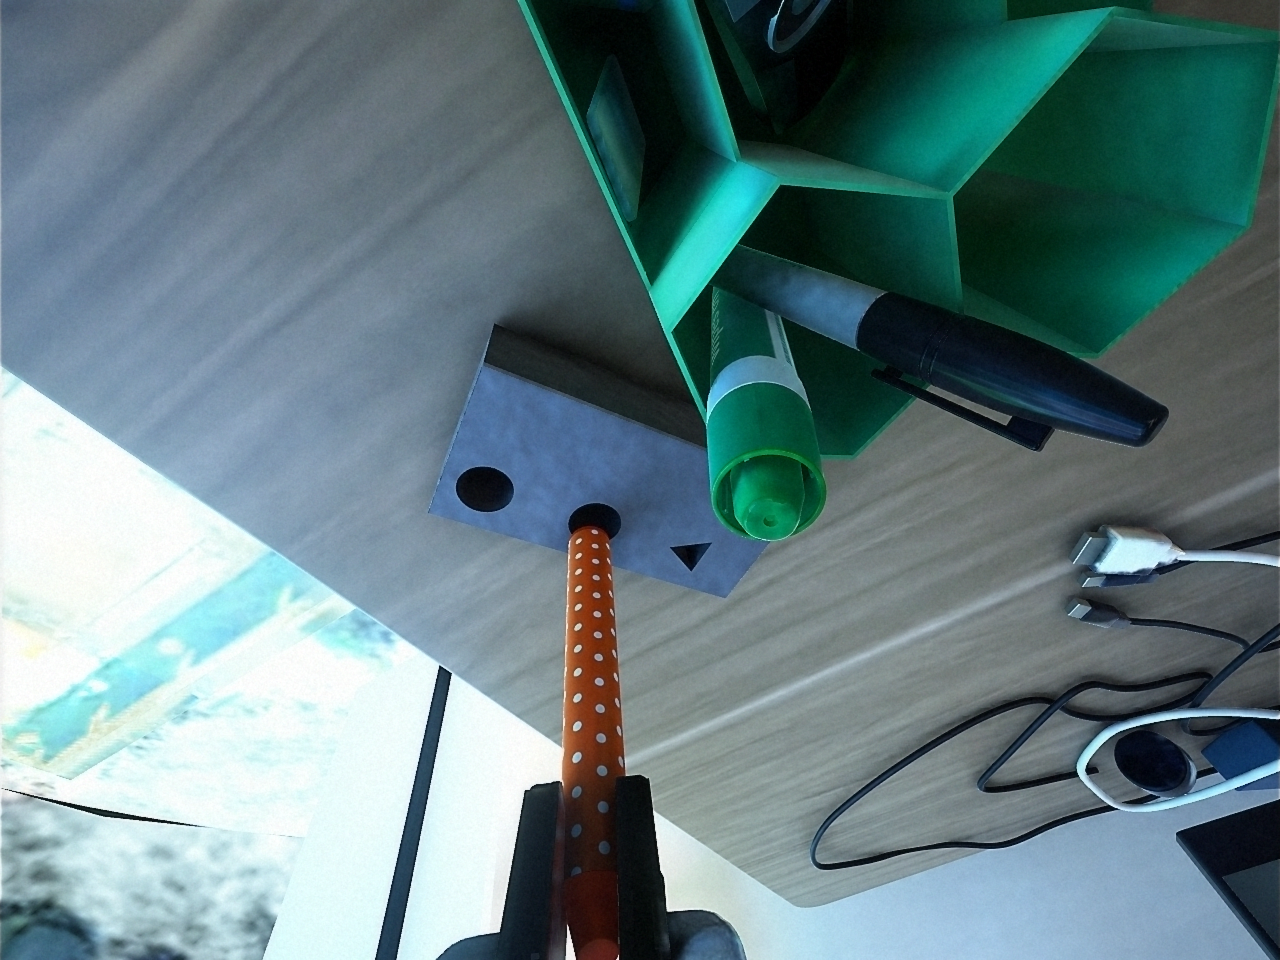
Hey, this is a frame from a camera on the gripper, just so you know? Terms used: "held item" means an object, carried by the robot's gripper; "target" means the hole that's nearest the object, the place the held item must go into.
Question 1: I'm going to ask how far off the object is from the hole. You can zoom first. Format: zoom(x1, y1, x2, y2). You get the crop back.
zoom(500, 430, 720, 650)
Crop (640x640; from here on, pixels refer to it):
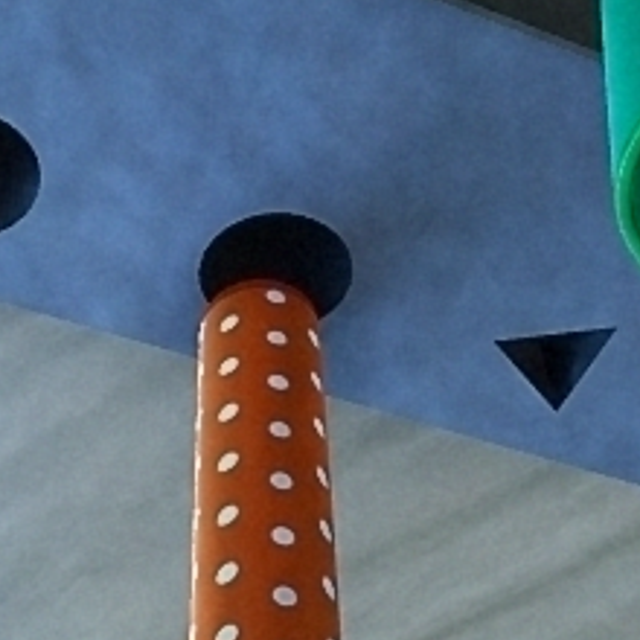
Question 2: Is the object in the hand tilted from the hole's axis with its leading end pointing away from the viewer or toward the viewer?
away
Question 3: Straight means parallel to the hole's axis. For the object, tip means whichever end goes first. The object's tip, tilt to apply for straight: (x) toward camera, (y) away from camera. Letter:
x
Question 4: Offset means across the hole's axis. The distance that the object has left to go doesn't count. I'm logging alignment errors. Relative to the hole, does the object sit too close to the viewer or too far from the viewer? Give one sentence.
It sits too far from the viewer.
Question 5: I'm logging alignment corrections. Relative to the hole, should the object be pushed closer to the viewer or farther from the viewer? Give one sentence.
It should be pushed closer to the viewer.
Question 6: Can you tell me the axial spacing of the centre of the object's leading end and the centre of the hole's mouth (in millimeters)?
3.2
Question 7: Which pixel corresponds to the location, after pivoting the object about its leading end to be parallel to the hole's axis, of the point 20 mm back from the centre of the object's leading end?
(266, 445)
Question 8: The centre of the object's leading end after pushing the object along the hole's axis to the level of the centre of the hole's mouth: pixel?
(259, 306)
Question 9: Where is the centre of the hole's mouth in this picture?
(276, 273)
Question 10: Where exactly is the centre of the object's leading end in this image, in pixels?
(260, 323)
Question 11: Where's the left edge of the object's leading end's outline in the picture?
(201, 326)
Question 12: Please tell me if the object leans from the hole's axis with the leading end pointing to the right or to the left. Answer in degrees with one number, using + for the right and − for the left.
1.2
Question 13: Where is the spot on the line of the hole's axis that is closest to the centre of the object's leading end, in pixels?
(277, 291)
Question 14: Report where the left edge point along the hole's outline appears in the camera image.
(198, 278)
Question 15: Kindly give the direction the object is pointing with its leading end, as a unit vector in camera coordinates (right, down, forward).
[-0.08, -0.53, 0.85]
